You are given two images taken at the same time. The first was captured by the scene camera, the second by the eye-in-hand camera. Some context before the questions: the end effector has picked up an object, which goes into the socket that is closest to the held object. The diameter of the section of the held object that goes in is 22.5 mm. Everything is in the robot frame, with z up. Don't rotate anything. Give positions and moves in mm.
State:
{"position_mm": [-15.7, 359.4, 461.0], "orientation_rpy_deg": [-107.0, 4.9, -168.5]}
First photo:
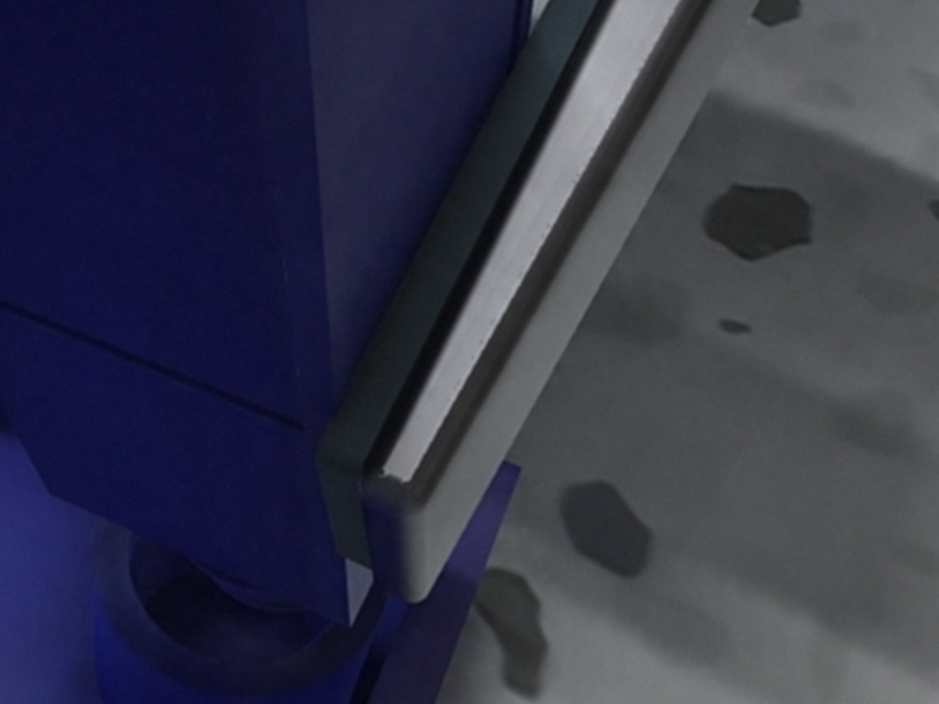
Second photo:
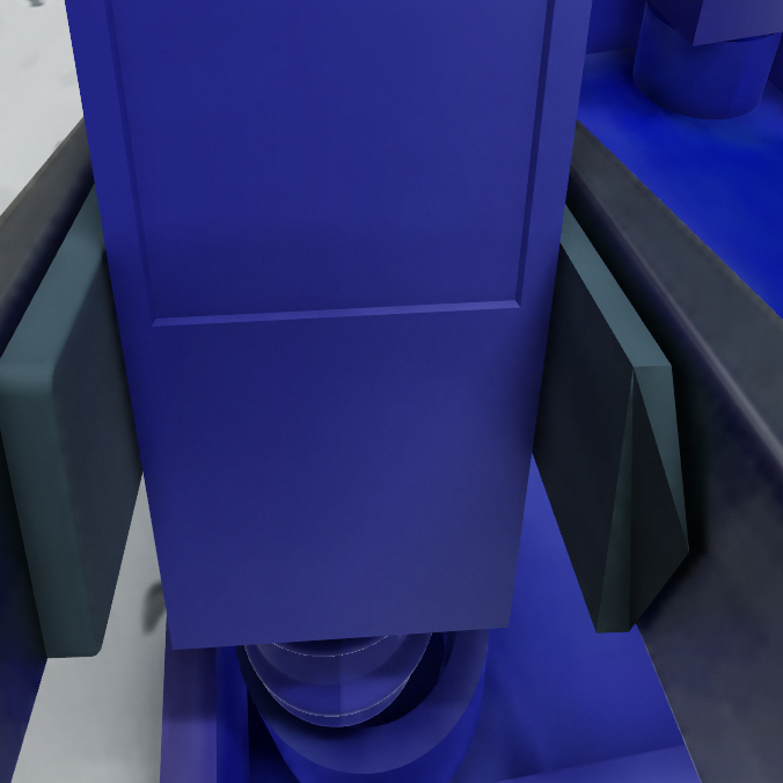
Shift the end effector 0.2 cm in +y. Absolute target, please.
[-15.7, 361.4, 461.0]
